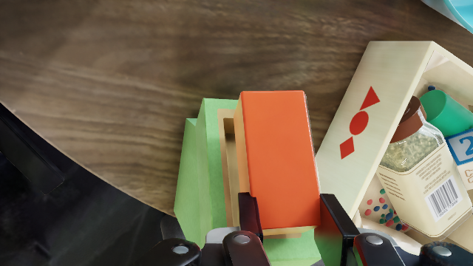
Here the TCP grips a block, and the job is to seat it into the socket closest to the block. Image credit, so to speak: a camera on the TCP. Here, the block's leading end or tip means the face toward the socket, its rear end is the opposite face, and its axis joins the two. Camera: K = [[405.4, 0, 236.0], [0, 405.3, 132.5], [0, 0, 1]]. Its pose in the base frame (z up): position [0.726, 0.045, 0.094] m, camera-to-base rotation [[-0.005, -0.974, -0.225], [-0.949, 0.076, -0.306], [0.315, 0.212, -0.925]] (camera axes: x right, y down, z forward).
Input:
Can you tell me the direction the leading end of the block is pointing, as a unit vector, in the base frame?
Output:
[-0.53, -0.12, -0.84]
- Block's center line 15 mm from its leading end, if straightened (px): (277, 158)
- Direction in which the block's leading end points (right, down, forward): [-0.15, 0.33, 0.93]
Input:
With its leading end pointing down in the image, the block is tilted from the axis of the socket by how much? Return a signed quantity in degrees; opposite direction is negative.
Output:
-11.1
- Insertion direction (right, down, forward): [-0.23, 0.50, 0.84]
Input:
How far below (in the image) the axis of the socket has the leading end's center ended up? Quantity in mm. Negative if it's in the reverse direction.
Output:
+5.9
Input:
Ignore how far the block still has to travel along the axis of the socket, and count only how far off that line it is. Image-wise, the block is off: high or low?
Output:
Low
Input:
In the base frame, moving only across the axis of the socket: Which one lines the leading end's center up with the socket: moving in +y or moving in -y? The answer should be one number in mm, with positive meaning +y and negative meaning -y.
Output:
+1.2
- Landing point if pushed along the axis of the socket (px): (262, 180)
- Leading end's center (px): (267, 171)
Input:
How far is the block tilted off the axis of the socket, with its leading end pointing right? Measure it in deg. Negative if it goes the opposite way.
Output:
+4.3
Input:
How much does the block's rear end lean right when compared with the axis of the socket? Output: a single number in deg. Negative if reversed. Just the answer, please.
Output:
-4.3
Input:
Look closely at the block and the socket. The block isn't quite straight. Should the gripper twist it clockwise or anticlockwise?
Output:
clockwise
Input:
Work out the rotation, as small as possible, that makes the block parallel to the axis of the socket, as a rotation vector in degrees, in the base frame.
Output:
[5, 10, -5]
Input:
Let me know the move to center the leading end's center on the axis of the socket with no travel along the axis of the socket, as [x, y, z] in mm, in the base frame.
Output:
[4.7, 1.2, -4.3]
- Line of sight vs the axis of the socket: 30.3°
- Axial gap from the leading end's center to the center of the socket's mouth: 9.8 mm
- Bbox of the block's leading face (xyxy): [232, 114, 305, 237]
